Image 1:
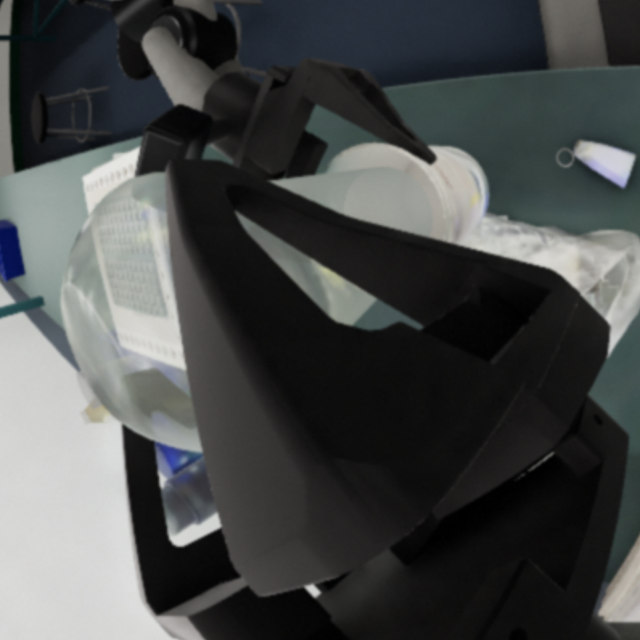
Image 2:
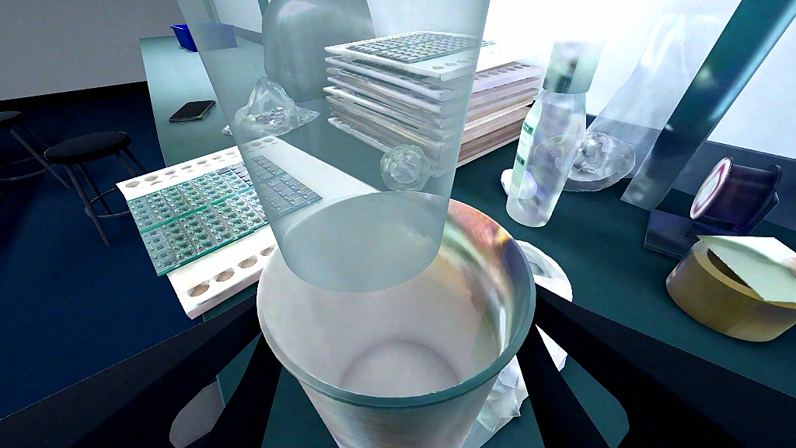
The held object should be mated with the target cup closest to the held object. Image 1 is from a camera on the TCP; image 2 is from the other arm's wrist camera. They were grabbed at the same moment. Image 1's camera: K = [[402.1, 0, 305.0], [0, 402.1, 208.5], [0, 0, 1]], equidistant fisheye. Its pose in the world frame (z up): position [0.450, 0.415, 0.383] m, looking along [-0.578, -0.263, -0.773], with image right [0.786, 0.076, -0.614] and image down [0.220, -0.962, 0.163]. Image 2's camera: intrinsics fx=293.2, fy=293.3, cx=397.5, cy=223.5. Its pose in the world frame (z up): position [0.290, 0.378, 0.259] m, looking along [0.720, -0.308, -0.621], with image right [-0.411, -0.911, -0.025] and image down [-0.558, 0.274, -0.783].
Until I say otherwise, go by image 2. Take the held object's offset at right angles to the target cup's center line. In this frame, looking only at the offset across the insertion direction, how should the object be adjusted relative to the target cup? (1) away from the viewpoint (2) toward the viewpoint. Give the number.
2
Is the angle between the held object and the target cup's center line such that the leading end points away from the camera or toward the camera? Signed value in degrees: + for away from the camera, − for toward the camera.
-2
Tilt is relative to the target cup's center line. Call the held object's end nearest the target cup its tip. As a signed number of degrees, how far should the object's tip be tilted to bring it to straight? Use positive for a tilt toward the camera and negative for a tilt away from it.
-2°
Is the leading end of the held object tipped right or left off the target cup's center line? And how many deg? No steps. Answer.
Left, 2°
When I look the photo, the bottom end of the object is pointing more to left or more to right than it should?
left
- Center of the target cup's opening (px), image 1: x=374, y=221
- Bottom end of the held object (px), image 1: x=386, y=215
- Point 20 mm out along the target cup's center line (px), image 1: x=355, y=229
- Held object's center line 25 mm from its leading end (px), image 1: x=363, y=227
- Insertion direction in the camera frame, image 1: [0.61, -0.16, 0.77]
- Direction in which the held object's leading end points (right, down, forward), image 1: [0.59, -0.21, 0.78]
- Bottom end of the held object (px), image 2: x=363, y=232
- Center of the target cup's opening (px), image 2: x=396, y=261
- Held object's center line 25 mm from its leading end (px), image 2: x=357, y=163
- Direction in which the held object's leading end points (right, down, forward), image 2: [0.00, 0.81, 0.59]
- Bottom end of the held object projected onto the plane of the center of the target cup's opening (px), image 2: x=365, y=248
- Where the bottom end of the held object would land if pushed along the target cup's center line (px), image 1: x=392, y=213
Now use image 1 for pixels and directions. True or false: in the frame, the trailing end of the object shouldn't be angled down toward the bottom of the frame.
True
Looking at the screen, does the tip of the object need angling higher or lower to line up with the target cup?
Lower
